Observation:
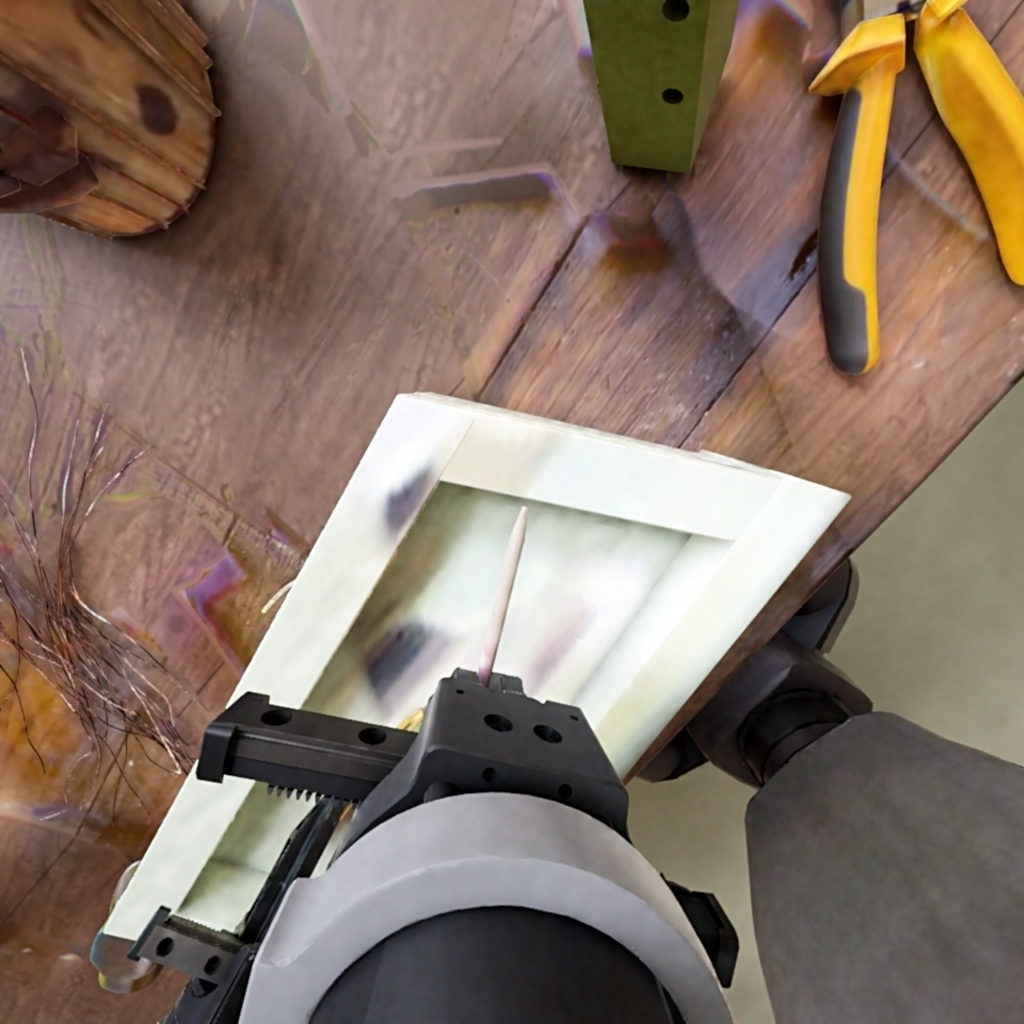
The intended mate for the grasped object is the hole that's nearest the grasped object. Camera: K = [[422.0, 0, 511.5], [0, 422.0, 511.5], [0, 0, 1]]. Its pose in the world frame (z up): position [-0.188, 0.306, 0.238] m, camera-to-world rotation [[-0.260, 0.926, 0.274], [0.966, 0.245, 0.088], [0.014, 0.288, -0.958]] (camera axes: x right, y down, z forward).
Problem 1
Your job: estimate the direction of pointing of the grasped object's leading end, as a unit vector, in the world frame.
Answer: [-0.98, -0.03, -0.21]
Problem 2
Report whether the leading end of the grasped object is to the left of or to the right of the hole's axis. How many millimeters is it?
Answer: left, 1.8 mm
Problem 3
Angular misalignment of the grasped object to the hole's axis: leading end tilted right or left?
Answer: left
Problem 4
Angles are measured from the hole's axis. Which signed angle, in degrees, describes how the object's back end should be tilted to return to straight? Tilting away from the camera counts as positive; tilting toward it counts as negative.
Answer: +12°
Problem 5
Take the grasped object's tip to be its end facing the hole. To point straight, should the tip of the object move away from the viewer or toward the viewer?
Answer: toward
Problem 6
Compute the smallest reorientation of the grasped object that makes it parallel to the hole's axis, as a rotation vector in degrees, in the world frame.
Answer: [0, 12, -1]
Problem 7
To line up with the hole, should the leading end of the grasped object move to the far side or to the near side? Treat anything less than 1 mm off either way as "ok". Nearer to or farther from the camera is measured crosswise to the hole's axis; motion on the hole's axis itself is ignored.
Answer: ok
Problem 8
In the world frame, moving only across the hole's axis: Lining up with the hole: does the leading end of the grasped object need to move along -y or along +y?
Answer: +y
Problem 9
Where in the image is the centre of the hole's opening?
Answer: (675, 9)
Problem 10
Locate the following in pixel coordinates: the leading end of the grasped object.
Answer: (525, 507)
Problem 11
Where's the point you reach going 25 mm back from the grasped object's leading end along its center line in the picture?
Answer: (510, 570)
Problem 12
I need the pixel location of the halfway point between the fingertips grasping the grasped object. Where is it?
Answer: (481, 676)
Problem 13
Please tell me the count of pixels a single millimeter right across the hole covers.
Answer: 3.6
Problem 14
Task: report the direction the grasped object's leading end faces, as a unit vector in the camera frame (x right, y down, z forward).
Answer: [0.23, -0.97, -0.07]
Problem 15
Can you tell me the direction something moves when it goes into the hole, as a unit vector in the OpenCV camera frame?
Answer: [0.26, -0.93, -0.27]
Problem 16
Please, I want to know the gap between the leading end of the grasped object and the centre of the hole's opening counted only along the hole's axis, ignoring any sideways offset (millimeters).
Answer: 150.9 mm
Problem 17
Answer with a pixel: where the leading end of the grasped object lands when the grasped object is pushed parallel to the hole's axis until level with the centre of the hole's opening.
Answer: (669, 8)
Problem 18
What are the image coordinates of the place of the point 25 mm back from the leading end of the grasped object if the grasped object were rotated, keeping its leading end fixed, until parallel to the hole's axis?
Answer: (508, 565)
